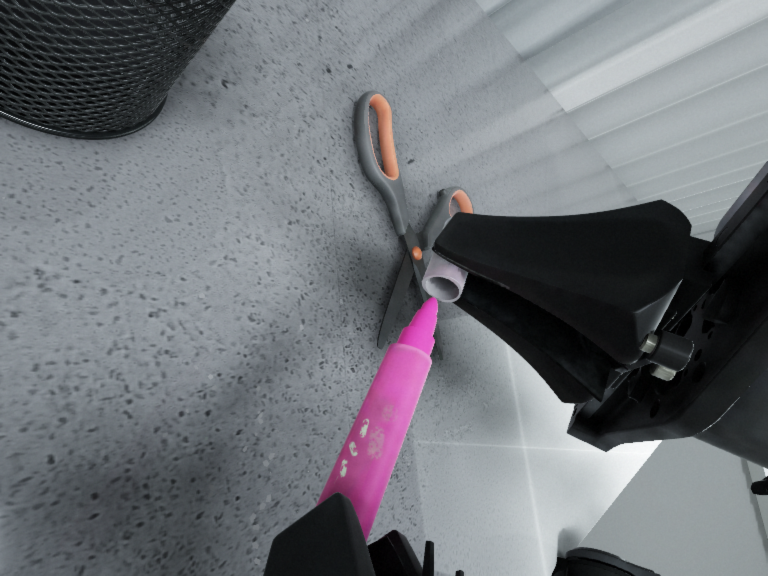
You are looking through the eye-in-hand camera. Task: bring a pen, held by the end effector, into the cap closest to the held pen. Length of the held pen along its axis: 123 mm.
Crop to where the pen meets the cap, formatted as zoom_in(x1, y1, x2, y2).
zoom_in(380, 260, 480, 360)
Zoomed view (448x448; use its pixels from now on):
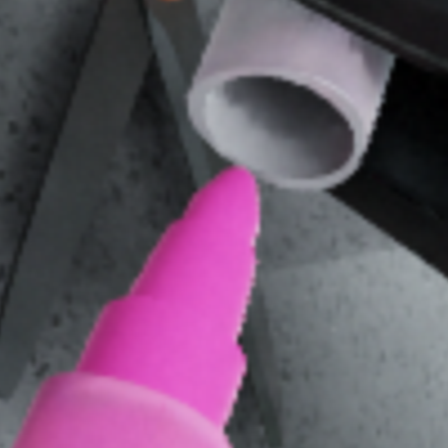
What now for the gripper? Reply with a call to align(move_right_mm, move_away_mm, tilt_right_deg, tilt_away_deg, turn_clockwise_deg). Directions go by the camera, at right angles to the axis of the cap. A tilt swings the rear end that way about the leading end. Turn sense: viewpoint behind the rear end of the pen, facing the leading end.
align(1.6, -1.7, 2, -1, 0)
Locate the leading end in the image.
(242, 171)
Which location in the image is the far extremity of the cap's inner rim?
(262, 172)
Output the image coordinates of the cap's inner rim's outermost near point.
(296, 81)
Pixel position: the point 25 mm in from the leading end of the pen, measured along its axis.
(135, 430)
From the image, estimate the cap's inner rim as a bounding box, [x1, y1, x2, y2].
[204, 75, 354, 179]
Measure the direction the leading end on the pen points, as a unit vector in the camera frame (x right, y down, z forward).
[0.38, -0.74, 0.55]
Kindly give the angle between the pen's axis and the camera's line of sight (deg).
55°
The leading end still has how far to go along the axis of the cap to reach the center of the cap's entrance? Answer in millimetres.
4 mm
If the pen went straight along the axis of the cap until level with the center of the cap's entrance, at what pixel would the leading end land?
(255, 134)
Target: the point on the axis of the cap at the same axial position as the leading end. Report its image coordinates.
(265, 165)
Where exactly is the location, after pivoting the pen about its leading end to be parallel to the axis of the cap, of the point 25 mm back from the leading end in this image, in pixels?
(146, 431)
